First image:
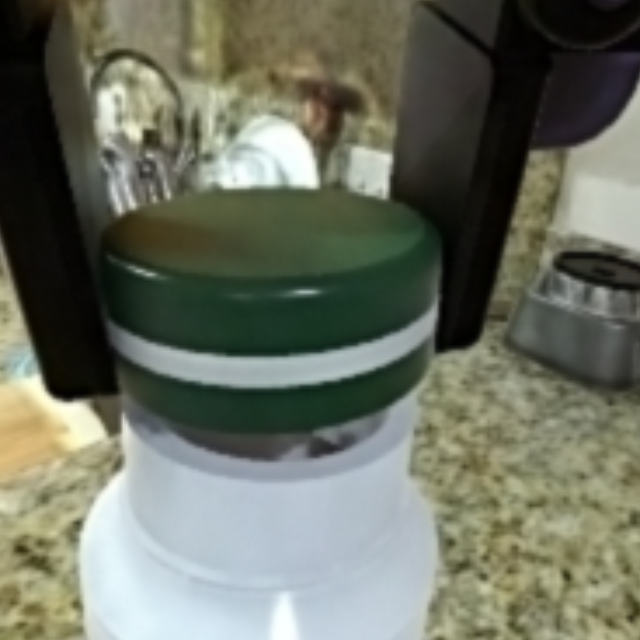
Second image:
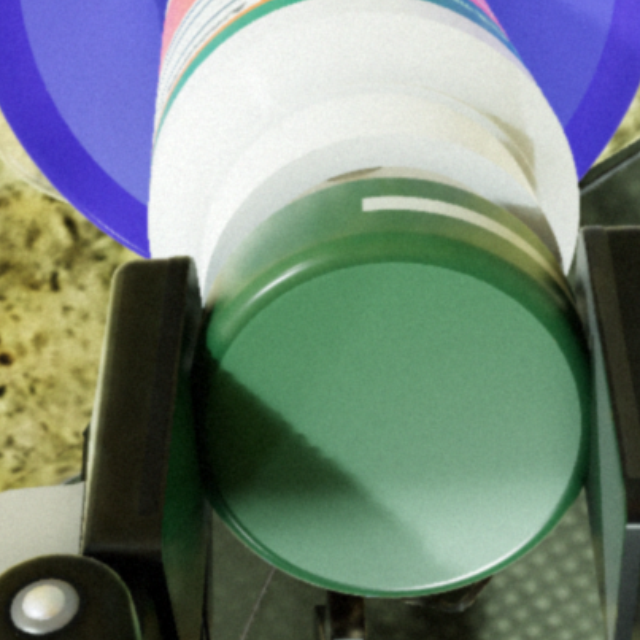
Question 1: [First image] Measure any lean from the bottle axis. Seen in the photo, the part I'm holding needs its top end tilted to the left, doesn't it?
No
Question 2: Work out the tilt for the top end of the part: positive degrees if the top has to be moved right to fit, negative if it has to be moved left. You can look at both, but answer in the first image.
+5°
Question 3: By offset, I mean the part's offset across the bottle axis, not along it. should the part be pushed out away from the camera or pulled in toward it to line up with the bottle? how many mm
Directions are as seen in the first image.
pushed out away from the camera, 2 mm
